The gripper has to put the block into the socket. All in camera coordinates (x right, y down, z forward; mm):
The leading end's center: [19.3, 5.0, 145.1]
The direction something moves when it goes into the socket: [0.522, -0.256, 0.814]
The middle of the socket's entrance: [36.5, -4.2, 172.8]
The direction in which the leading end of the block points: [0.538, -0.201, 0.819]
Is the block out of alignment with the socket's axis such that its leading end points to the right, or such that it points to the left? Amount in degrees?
right, 1.1 degrees
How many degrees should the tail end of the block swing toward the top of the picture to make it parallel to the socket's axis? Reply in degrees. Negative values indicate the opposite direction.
-3.1
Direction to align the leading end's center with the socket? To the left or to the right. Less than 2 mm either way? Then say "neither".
neither
